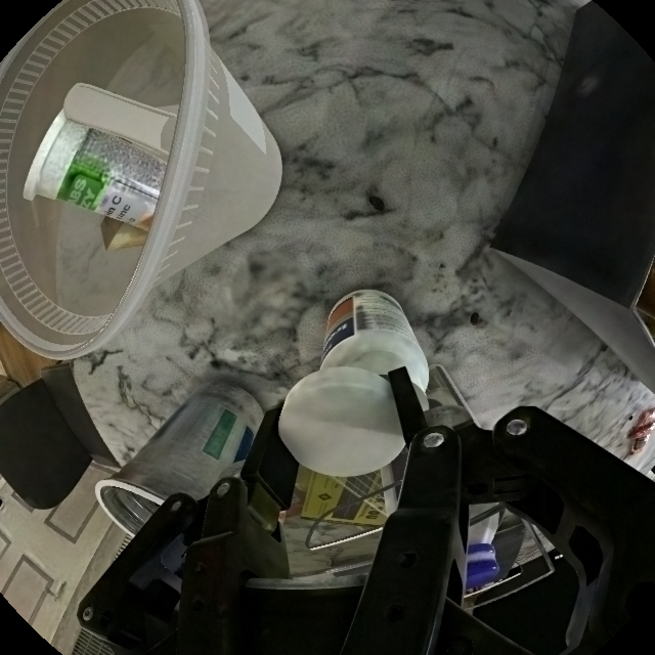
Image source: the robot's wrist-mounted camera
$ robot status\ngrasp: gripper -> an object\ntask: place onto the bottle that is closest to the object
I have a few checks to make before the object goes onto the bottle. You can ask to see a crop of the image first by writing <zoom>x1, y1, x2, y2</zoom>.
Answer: <zoom>180, 260, 470, 550</zoom>
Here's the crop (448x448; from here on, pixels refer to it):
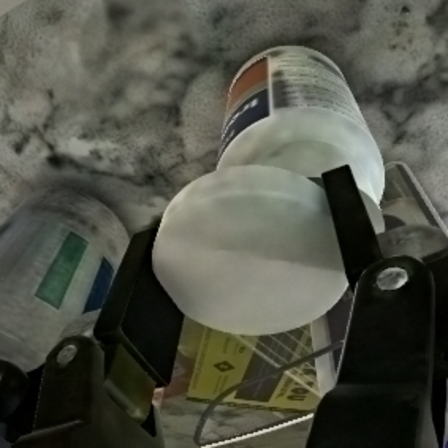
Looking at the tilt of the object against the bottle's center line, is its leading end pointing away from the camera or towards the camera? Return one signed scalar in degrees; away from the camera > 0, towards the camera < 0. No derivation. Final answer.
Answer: +1
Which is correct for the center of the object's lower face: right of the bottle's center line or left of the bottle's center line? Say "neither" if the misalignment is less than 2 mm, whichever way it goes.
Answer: Left
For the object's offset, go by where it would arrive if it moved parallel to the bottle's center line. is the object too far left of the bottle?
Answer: yes
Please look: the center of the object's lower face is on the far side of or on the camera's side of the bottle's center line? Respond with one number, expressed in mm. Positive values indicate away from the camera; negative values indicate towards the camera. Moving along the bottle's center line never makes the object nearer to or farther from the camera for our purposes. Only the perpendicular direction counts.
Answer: -3.3
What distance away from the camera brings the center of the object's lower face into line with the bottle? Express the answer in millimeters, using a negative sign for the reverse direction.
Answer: +3.3
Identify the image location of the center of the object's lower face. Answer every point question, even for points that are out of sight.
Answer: (253,245)
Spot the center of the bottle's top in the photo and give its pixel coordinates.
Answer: (307,243)
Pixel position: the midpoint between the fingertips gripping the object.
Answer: (250,226)
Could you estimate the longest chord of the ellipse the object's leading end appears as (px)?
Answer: 187
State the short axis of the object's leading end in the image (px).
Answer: 142
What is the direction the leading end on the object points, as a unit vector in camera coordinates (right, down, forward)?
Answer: [0.07, -0.38, 0.92]
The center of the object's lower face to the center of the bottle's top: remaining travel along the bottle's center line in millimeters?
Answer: 3.0 mm
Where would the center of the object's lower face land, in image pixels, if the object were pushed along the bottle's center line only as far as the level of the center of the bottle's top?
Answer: (253,237)
